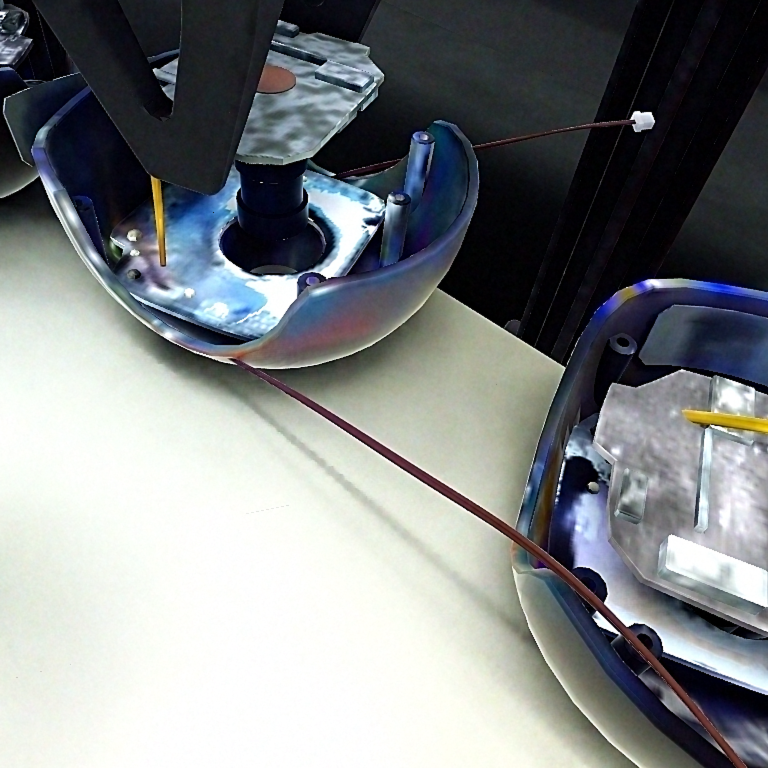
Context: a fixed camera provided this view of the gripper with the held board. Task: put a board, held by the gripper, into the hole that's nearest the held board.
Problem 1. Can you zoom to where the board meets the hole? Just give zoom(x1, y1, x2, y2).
zoom(100, 10, 470, 380)
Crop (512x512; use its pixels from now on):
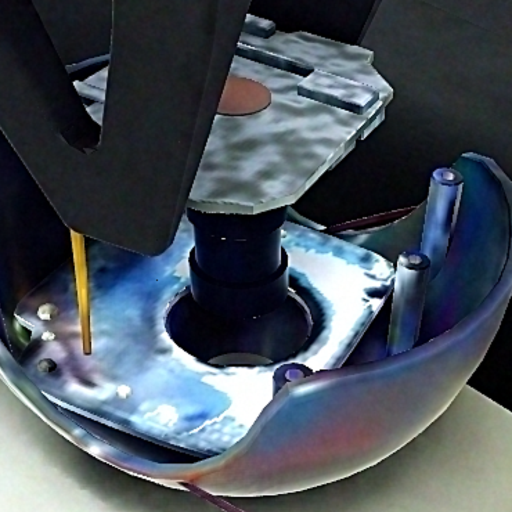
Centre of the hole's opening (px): (239, 318)
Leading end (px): (240, 290)
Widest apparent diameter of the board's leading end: 96 px
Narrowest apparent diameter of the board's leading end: 59 px
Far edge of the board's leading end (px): (239, 262)
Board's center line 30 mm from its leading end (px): (233, 118)
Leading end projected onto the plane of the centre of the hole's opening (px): (240, 292)
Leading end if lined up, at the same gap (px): (239, 316)
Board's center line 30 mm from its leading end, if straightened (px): (236, 118)
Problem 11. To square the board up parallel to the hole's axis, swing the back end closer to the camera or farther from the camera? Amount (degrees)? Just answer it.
Farther, 1°
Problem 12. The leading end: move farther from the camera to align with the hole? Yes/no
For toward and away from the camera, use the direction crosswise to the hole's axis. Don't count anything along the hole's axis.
No
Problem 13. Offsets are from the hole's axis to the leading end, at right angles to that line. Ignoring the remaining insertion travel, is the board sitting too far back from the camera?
Yes.
